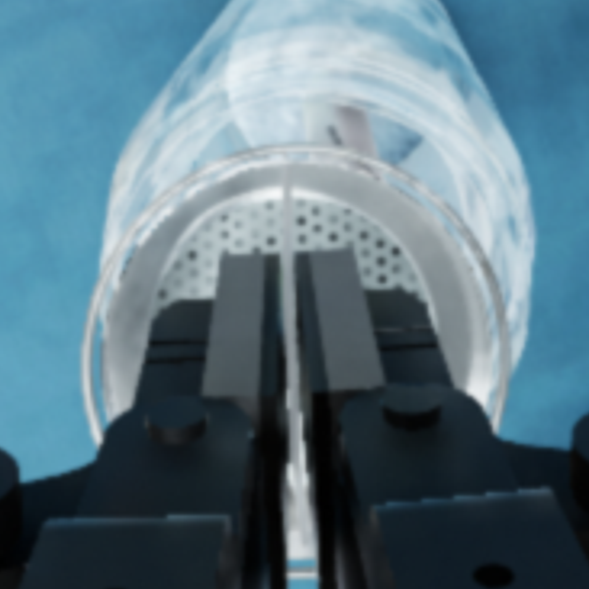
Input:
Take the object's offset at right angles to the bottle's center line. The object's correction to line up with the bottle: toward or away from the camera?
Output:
Toward
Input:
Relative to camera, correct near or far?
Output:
Near
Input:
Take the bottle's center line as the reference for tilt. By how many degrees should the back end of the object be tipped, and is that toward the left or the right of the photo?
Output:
5°, toward the left.
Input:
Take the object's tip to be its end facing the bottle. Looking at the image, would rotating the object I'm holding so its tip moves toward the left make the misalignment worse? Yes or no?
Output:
Yes
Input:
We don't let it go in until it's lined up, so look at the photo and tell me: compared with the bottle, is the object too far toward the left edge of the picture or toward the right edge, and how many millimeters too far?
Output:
Toward the left edge, 2.4 mm
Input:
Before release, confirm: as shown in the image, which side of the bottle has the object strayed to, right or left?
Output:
Left
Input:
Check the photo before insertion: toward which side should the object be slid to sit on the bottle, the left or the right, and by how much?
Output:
The right, 2.4 mm
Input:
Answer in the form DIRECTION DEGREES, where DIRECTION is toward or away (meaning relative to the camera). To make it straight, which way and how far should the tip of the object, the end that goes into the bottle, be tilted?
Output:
toward 11
